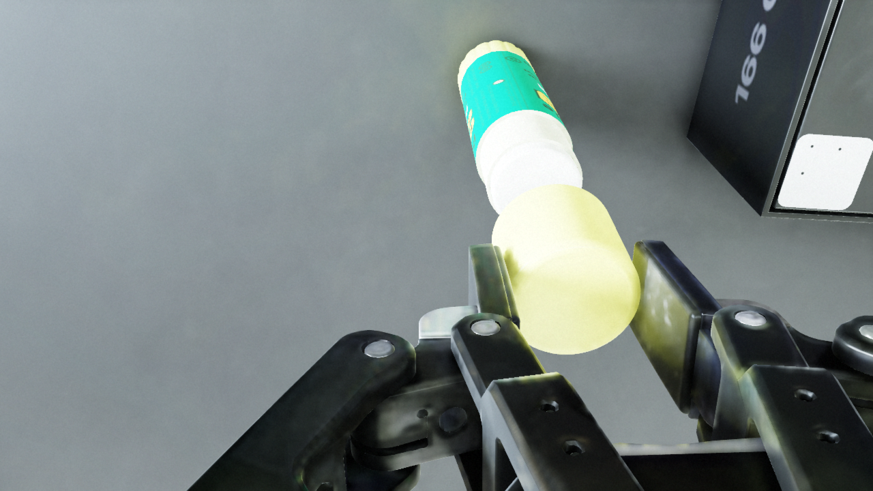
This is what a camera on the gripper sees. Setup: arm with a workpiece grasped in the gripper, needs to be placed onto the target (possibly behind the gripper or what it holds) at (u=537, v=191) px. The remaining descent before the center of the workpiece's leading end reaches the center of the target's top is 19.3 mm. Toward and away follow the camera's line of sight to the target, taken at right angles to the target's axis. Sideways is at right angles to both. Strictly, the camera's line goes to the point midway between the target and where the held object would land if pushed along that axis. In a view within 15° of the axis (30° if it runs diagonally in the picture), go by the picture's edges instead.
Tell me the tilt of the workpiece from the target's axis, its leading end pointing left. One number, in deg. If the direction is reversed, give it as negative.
-1

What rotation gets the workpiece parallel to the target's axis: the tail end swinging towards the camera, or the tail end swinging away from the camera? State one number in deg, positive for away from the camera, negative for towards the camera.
-1

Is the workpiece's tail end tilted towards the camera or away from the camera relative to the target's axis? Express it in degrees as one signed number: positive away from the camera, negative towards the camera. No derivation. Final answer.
1

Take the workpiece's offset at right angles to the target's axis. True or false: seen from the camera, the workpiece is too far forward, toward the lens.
False
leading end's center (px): (551, 238)
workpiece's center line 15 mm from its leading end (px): (562, 269)
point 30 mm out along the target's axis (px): (557, 243)
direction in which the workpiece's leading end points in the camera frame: [-0.03, -0.50, 0.87]
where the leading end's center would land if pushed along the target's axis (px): (539, 205)
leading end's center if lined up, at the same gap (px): (549, 223)
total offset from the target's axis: 4.5 mm
